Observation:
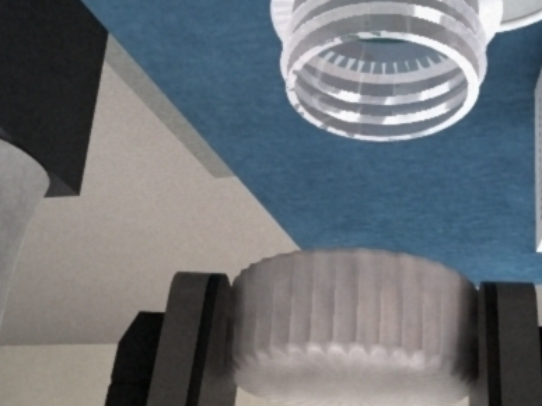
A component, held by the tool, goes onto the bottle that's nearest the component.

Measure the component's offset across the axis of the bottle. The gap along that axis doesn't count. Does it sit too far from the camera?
Yes.

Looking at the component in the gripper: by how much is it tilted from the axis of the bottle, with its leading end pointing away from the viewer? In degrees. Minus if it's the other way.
1

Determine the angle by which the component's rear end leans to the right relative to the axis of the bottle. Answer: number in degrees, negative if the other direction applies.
1

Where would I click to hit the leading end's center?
[354, 296]

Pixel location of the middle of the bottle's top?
[380, 93]

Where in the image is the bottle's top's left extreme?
[285, 89]

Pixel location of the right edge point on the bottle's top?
[478, 96]

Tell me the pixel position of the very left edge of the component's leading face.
[231, 291]

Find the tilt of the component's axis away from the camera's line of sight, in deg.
70

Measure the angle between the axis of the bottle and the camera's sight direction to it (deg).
57

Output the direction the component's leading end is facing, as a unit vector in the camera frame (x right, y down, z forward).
[0.07, -0.94, 0.32]

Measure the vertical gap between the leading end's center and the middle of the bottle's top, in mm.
33

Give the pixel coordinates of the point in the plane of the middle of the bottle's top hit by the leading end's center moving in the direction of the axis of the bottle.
[366, 101]

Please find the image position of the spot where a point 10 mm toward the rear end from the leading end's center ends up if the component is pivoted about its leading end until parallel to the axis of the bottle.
[350, 362]

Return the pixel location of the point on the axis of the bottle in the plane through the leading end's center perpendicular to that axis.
[369, 292]

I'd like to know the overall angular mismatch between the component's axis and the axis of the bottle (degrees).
2

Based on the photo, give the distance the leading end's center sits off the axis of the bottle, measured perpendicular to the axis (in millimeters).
3
